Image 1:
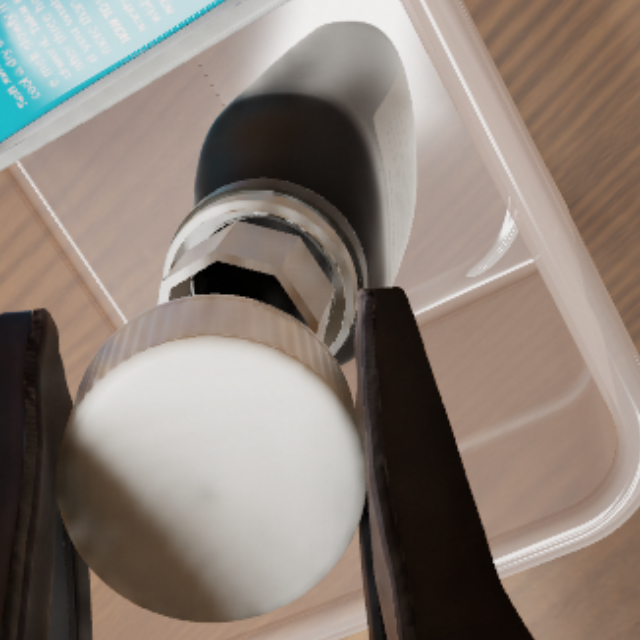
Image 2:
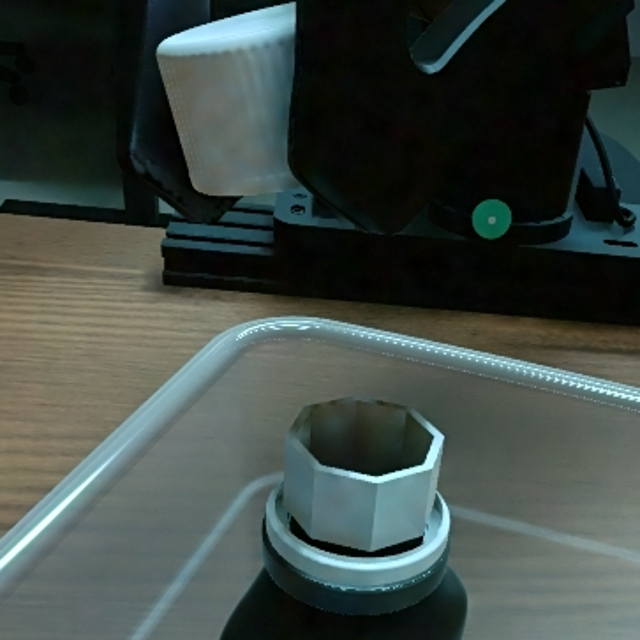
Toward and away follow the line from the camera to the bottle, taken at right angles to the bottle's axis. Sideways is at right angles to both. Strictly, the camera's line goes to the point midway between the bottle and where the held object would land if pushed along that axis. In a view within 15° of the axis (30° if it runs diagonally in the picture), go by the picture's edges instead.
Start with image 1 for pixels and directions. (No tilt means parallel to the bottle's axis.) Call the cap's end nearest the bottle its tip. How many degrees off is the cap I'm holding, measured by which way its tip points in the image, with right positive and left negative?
-8°
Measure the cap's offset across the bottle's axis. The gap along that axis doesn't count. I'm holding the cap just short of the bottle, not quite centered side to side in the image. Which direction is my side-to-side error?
Rightward.
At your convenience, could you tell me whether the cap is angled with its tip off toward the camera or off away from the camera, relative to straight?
Away
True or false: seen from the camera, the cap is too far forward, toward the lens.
True
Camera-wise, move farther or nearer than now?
Farther
